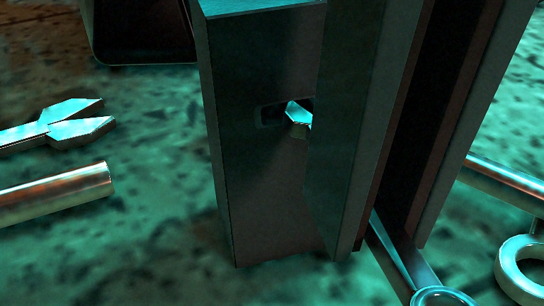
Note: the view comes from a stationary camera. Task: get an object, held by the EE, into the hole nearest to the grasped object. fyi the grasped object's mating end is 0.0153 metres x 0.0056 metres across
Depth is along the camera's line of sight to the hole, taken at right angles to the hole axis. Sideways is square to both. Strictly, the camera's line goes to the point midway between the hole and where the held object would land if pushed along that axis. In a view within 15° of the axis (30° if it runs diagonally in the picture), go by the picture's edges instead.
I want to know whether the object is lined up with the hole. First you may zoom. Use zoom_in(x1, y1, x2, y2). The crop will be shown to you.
zoom_in(240, 60, 390, 210)
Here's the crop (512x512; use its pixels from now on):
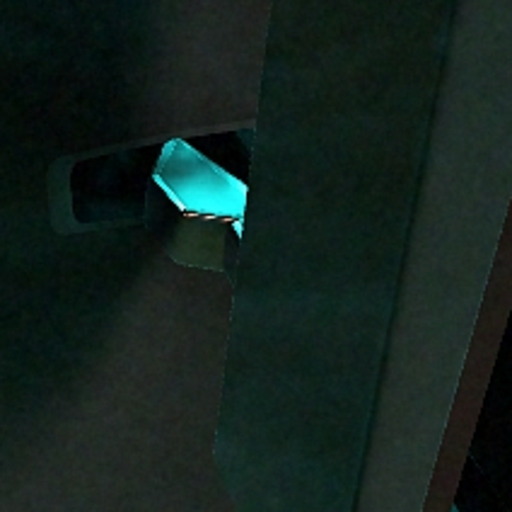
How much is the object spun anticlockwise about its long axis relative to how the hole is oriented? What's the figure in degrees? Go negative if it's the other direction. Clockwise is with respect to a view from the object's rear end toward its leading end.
-6.8
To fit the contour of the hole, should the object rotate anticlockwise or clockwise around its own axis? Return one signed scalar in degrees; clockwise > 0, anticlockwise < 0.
-6.8
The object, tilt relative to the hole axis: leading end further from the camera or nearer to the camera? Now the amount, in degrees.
0.9 degrees further
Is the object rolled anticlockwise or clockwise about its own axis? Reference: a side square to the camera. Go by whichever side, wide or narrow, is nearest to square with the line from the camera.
clockwise
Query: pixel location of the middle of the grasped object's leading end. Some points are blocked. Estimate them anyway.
x=217, y=159
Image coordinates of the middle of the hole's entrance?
x=168, y=176
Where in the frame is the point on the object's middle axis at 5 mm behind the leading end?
x=237, y=190
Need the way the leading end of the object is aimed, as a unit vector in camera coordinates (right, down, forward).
[-0.26, -0.56, 0.78]
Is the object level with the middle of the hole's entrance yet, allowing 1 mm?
yes
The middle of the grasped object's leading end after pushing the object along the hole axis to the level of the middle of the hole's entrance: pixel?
x=214, y=155
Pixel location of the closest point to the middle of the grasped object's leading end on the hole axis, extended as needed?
x=171, y=180
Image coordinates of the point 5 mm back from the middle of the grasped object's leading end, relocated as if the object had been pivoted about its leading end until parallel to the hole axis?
x=237, y=191
